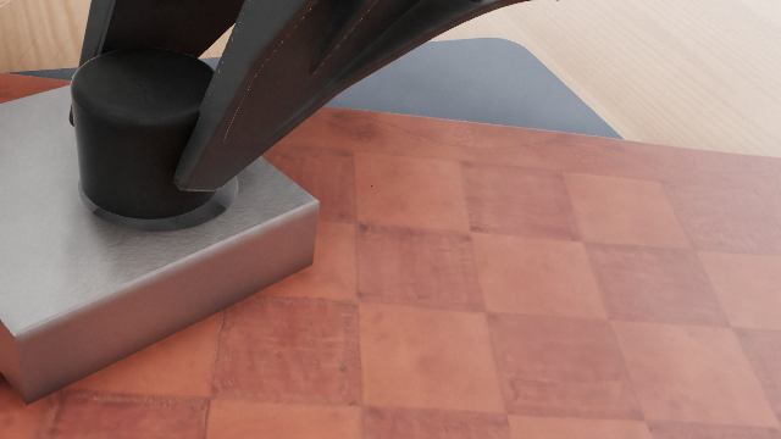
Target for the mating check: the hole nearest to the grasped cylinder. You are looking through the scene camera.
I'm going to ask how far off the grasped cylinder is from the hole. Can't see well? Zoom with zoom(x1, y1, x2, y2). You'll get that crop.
zoom(0, 20, 360, 380)
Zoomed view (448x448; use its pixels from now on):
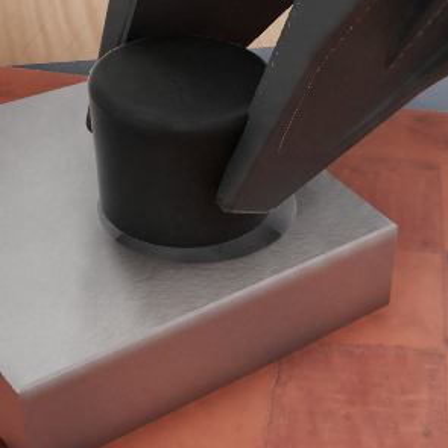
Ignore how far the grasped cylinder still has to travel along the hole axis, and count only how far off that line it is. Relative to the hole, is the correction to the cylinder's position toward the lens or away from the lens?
Away from the lens
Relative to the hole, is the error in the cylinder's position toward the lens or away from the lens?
Toward the lens
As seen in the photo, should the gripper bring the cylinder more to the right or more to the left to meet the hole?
It should bring it more to the right.
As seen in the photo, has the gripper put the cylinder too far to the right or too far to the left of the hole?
It has put it too far to the left.
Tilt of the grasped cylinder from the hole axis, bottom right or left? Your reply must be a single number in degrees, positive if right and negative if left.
0
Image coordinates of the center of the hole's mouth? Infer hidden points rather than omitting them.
(198, 203)
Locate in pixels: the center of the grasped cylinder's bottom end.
(188, 197)
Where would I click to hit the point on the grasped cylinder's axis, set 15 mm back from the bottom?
(186, 123)
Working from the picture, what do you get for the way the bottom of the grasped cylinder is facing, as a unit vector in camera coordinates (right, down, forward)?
[-0.14, 0.78, 0.61]
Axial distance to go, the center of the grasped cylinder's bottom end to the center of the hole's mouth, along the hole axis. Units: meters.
0.0020 m
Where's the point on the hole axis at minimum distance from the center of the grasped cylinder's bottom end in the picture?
(198, 194)
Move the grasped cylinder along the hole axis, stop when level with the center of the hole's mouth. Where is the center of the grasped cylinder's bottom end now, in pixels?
(189, 207)
